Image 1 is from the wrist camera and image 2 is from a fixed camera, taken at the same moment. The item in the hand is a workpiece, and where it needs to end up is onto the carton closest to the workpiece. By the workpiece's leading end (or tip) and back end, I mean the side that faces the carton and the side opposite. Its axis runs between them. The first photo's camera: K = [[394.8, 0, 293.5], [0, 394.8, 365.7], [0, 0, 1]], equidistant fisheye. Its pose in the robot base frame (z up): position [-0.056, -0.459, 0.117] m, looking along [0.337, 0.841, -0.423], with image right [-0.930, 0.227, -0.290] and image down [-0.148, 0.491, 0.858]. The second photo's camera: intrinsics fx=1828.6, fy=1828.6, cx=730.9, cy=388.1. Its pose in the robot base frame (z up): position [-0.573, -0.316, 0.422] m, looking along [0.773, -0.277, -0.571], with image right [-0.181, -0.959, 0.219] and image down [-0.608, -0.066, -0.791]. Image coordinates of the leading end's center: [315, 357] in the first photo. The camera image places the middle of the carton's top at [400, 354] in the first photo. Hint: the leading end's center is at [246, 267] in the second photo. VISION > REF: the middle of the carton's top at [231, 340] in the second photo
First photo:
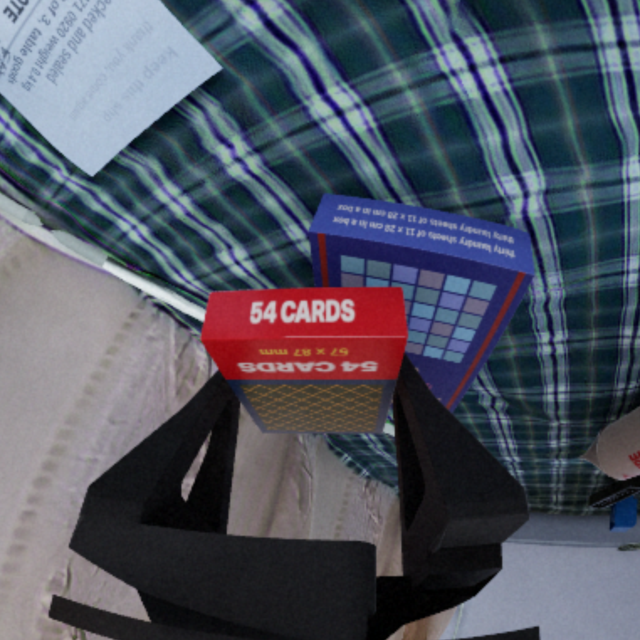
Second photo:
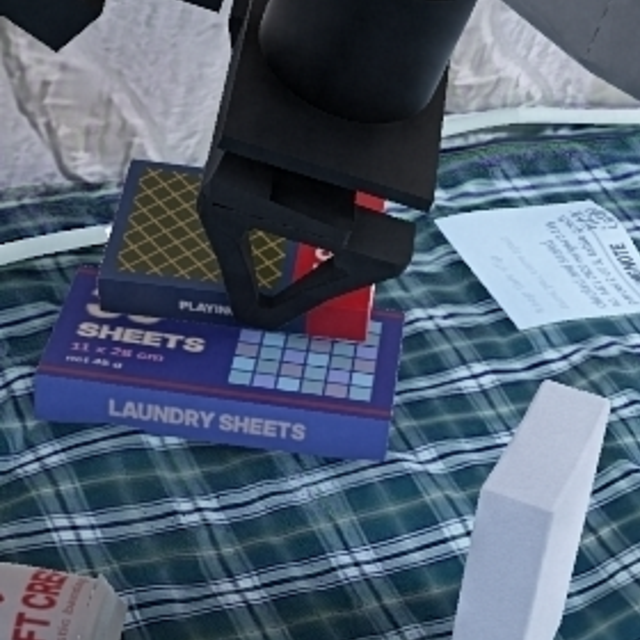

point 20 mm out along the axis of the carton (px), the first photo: [391, 399]
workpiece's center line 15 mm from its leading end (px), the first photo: [314, 392]
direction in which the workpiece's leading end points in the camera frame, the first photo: [0.05, -0.90, 0.44]
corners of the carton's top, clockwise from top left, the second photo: [78, 262], [407, 310], [391, 422], [32, 373]
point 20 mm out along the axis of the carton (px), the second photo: [234, 292]
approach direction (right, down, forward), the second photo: [-0.22, 0.79, 0.57]
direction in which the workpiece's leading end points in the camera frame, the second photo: [-0.20, 0.63, 0.75]
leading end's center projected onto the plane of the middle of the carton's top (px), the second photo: [245, 288]
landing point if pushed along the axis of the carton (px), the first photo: [321, 337]

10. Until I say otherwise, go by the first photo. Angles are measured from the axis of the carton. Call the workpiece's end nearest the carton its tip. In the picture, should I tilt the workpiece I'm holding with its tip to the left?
No

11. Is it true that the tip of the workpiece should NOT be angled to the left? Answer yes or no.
yes

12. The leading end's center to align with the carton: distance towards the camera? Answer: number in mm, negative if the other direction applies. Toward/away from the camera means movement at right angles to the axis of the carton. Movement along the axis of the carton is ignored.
3.0

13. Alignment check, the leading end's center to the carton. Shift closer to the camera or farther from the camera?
closer

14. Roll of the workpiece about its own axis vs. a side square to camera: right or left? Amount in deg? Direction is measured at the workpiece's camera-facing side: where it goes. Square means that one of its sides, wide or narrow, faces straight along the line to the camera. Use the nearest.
left, 5 deg

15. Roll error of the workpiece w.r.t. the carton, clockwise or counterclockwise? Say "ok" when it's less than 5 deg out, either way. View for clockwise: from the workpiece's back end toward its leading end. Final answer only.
ok
